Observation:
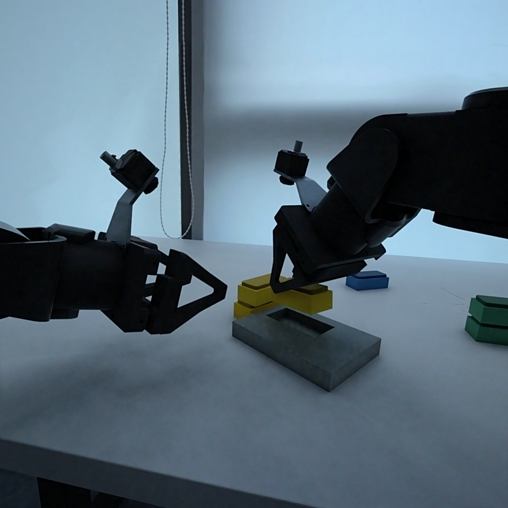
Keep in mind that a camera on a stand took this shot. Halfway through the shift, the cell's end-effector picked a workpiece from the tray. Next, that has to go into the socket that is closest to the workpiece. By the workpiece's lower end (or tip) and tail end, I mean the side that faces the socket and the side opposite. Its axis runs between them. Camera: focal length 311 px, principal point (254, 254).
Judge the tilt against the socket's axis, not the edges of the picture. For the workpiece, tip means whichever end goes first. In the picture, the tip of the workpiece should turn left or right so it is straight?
left
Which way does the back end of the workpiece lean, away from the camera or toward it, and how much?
Away from the camera, 4 degrees.
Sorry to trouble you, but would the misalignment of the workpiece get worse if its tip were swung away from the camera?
No
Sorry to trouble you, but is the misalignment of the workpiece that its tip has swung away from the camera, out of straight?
No
